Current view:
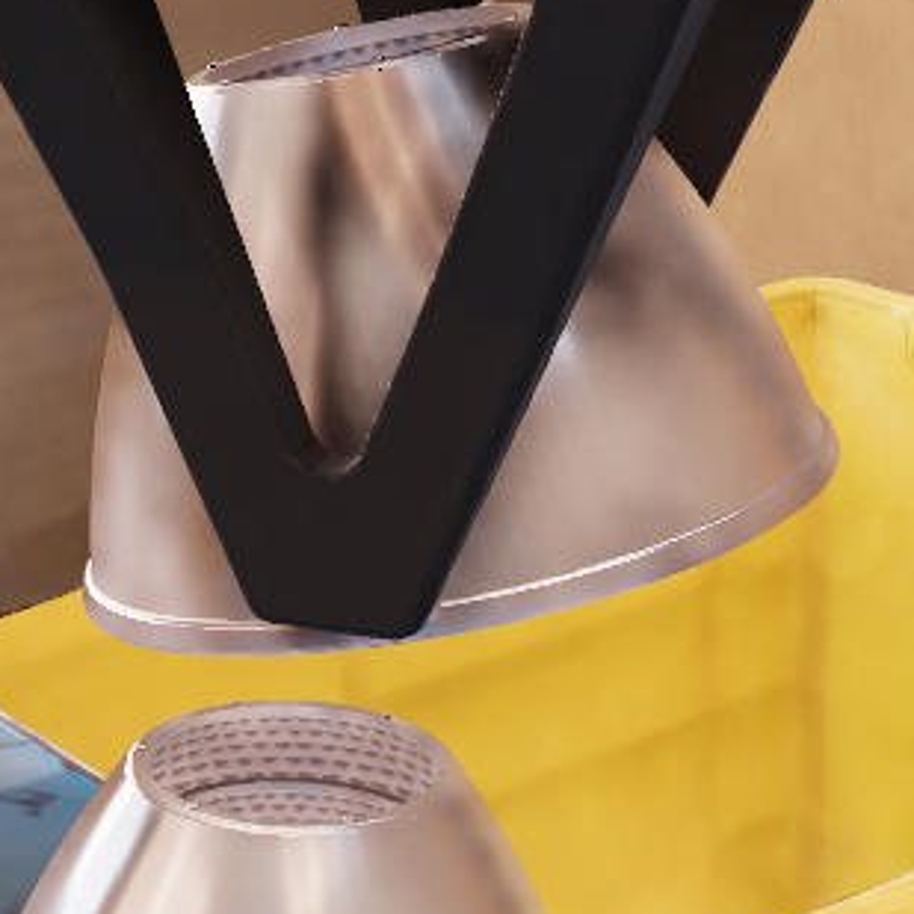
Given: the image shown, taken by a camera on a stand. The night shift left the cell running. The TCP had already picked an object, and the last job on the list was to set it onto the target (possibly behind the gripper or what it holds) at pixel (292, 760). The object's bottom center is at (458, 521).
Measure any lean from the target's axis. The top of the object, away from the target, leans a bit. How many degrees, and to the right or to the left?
14° to the left
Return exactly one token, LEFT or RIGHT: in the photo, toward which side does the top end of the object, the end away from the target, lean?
LEFT
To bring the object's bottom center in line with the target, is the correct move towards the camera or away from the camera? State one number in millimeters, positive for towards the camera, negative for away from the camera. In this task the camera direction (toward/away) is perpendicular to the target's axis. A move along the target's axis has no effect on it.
-2.0
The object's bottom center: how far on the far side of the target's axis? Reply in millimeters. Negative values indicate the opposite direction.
-2.0
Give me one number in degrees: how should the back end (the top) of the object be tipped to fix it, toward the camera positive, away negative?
+4°
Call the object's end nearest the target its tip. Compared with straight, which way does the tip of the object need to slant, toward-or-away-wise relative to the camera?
Away from the camera
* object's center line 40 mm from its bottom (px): (370, 98)
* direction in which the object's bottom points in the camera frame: [0.21, 0.93, 0.29]
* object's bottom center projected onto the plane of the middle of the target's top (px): (446, 774)
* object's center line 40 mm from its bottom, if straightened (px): (478, 93)
